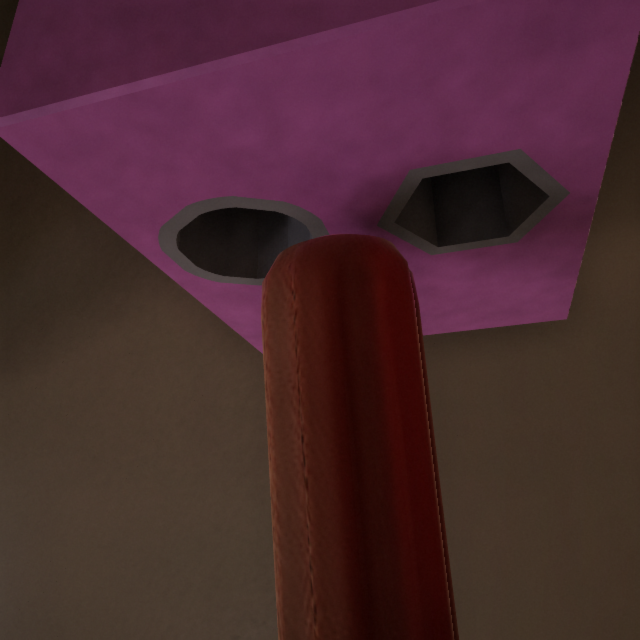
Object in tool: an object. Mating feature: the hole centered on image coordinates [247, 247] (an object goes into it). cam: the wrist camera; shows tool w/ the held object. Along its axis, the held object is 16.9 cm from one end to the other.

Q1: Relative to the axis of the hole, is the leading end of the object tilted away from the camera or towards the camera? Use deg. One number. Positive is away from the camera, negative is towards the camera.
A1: -9

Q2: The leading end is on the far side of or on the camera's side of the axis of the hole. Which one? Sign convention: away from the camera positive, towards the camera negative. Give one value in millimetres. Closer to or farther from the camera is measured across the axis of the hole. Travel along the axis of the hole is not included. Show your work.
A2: Leading end at [334, 242], hole at [247, 247]
Gap along the axis ≈ 5.5 mm
Pushed straight in, it lands at [333, 203]
Its miss has a component of 45.7 px towards the camera
Scale that way ≈ 4.13 px/mm
Offset = 45.7 / 4.13 = 11.1 mm
Final answer: -11.1

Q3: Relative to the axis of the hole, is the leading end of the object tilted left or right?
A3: Left

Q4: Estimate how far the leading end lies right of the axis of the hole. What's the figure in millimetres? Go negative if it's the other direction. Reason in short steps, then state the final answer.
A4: Leading end at [334, 242], hole at [247, 247]
Gap along the axis ≈ 5.5 mm
Pushed straight in, it lands at [333, 203]
Its miss has a component of 84.9 px right
Scale that way ≈ 7.7 px/mm
Offset = 84.9 / 7.7 = 11.0 mm
Final answer: 11.0

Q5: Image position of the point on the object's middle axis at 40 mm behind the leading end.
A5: [367, 610]

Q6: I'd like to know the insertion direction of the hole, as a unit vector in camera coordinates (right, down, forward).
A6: [-0.01, -0.92, 0.39]

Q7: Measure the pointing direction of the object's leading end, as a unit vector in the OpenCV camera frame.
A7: [-0.08, -0.97, 0.23]

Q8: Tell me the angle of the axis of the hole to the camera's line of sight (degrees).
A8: 60°

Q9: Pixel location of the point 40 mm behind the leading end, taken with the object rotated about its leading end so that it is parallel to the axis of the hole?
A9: [343, 625]
